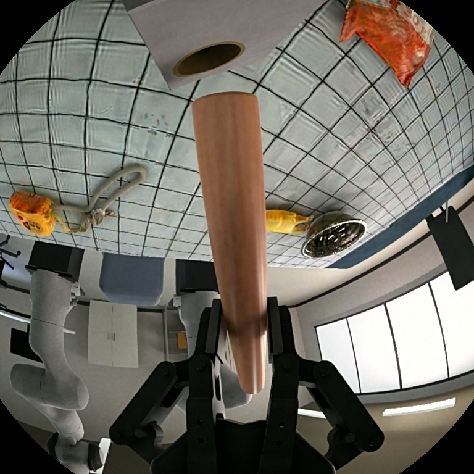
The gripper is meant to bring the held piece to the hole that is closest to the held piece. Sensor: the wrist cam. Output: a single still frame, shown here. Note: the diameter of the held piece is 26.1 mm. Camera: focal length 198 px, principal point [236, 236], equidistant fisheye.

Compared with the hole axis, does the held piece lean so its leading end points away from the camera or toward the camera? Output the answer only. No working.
Away

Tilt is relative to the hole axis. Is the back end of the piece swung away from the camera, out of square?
No

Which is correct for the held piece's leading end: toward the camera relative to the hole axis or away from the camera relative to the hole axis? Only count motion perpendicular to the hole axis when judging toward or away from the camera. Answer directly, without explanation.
Toward

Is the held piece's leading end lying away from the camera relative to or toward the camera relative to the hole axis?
Toward

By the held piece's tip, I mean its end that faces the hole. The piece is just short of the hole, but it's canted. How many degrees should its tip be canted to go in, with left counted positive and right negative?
+14.7°

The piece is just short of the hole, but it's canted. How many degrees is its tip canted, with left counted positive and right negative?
-14.7°

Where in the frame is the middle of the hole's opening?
[209, 60]

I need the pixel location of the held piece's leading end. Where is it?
[224, 99]

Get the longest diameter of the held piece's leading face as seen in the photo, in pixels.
67 px

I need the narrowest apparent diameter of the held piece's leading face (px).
14 px

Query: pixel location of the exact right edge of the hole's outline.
[241, 49]

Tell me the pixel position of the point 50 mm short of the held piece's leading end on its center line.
[236, 216]

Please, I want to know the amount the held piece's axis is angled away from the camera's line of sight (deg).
76.9 deg

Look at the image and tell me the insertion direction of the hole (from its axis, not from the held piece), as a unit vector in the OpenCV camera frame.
[-0.34, -0.80, -0.49]

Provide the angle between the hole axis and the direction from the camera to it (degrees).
68.6 deg

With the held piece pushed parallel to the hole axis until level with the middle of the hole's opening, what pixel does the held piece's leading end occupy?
[206, 57]

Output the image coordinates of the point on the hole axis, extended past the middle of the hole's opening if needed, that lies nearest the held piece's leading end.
[226, 100]

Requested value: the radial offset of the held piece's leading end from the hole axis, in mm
3.8 mm
